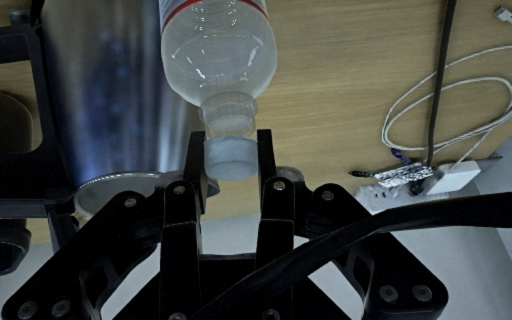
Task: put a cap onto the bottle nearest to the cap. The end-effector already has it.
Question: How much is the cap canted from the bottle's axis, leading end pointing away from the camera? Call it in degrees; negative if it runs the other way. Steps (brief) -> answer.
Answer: If it were straight, the cap would be seen about 59° from end-on
It's seen about 66° from end-on
Its rear end leans 66 - 59 = 7° away from the camera, so its leading end points towards the camera
=> -7
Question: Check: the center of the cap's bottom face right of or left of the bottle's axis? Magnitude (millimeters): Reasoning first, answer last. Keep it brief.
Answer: Leading end at (231, 147), bottle at (231, 130)
Gap along the axis ≈ 11.4 mm
Pushed straight on, it lands at (228, 128)
Its miss has a component of 2.9 px left
Scale that way ≈ 2.03 px/mm
Offset = 2.9 / 2.03 = 1.4 mm
=> left, 1.4 mm
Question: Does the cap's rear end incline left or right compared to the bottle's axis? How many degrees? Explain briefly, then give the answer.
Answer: Leading end at (231, 147)
10 mm back along its center line: (231, 167)
If it were straight, that would be at (233, 166)
The difference has a component of 2.4 px left
At about 2.15 px/mm, that's 2.4 / 2.15 = 1.1 mm
Its rear end leans asin(1.1 / 10) = 6° that way, so its leading end points right
=> left, 6°
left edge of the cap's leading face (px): (200, 149)
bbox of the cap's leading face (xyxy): [200, 134, 261, 159]
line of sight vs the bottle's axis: 57°
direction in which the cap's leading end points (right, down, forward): [-0.05, -0.92, 0.38]
